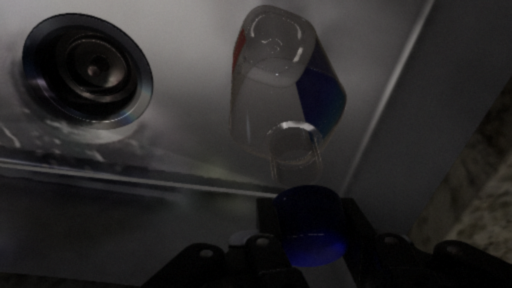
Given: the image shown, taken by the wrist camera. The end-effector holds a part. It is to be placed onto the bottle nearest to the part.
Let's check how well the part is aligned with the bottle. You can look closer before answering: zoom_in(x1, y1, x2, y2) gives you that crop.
zoom_in(210, 98, 400, 288)
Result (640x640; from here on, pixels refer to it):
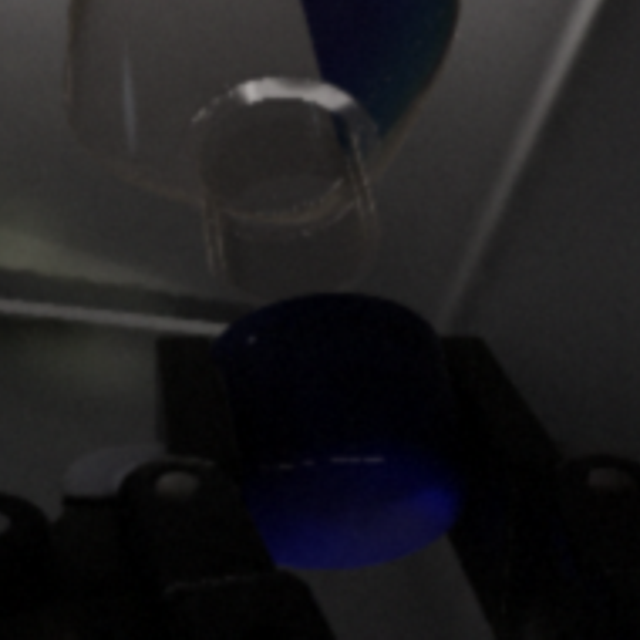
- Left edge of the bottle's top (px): [206, 261]
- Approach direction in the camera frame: [-0.03, -0.57, 0.82]
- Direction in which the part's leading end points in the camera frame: [-0.02, -0.72, 0.70]
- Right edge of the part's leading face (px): [442, 349]
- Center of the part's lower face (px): [321, 365]
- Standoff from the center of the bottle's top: 22.6 mm
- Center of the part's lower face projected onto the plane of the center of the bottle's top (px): [300, 254]

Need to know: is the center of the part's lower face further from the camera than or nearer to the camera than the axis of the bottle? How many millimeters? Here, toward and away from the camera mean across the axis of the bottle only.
2.0 mm further

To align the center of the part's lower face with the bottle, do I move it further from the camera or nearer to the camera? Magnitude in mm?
2.0 mm nearer

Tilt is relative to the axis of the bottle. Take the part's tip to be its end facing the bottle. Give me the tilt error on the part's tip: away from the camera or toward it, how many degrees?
Toward the camera, 10°

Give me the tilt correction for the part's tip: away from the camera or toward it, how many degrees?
Away from the camera, 10°

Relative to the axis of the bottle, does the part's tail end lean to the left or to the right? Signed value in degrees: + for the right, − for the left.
-3
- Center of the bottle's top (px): [292, 245]
